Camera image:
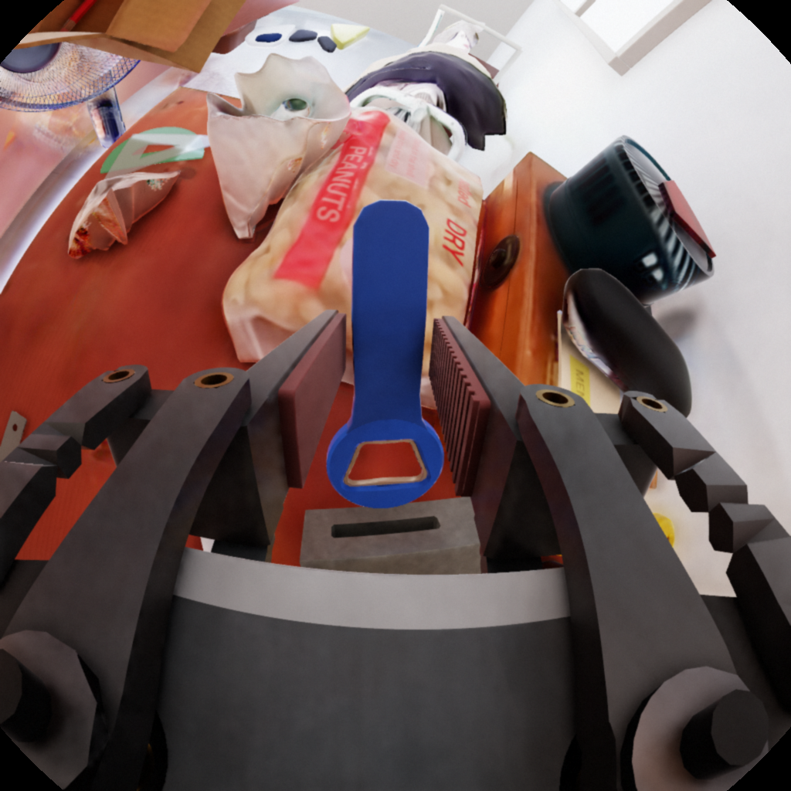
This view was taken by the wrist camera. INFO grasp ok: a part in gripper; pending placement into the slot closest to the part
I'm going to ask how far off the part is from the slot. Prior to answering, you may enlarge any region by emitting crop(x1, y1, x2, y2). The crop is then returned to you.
crop(160, 180, 620, 640)
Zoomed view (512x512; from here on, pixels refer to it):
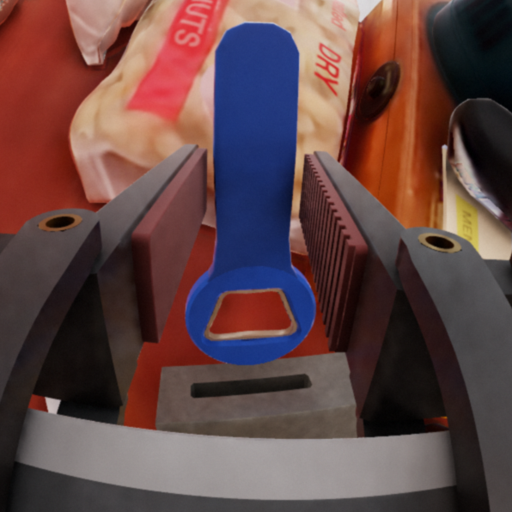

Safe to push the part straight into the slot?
Not yet. Swing the part's tail end 9° further from the camera, pivoting on its leading end. Then guide it straight in.

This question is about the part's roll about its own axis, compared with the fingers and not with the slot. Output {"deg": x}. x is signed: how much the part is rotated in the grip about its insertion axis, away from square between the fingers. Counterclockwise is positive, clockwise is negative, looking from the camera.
{"deg": 8}

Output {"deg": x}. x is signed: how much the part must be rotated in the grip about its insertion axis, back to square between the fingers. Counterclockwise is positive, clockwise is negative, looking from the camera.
{"deg": -8}

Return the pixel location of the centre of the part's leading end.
[250, 361]

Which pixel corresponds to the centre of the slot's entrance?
[251, 386]

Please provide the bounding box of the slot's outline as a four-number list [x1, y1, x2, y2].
[190, 373, 313, 398]

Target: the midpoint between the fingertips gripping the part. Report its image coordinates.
[254, 183]

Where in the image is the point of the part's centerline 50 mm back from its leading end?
[252, 255]

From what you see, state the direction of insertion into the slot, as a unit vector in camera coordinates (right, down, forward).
[0.01, 0.95, 0.31]

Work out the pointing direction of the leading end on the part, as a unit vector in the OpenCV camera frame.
[-0.03, 0.89, 0.46]

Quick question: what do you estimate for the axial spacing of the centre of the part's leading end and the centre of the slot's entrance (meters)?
0.014 m

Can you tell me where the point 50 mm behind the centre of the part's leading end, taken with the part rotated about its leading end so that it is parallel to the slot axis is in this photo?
[247, 246]

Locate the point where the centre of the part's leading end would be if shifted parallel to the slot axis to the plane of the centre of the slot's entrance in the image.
[250, 386]

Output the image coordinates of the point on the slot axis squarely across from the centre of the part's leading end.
[250, 360]

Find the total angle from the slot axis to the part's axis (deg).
10°
